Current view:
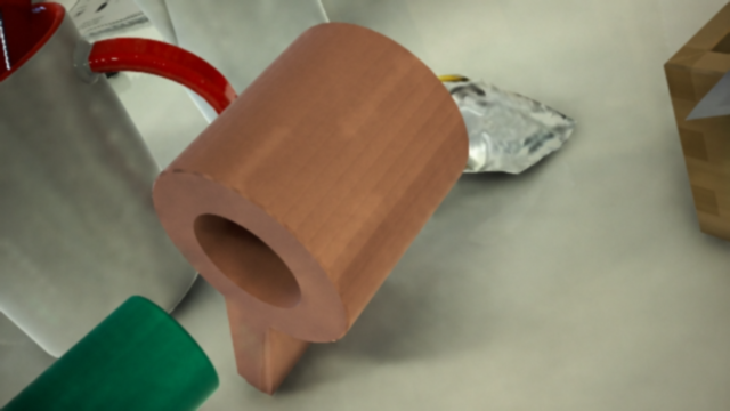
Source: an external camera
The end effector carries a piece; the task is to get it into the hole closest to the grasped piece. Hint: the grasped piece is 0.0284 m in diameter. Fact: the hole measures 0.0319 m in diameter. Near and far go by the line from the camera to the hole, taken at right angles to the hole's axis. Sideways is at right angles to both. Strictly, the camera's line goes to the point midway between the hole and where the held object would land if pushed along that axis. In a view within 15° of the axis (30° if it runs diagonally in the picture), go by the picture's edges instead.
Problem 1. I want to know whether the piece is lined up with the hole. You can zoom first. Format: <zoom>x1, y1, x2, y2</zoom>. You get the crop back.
<zoom>60, 61, 410, 411</zoom>
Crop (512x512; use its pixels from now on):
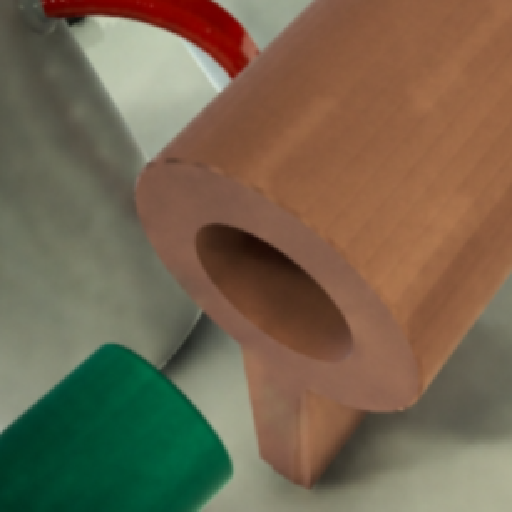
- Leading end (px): x=170, y=410
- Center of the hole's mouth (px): x=272, y=295
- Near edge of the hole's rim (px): x=298, y=265
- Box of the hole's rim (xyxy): [195, 224, 353, 362]
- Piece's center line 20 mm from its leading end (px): x=67, y=505
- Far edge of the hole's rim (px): x=250, y=321
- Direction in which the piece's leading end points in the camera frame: [0.63, -0.61, 0.48]
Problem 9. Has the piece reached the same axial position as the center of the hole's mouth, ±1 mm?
No
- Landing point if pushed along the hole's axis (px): x=271, y=293
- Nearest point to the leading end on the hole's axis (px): x=172, y=412
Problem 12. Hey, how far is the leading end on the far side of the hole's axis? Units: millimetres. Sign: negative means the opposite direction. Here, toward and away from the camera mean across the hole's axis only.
0
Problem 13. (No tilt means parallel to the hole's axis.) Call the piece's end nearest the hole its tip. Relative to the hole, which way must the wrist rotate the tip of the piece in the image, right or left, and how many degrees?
Left, 6.5 degrees
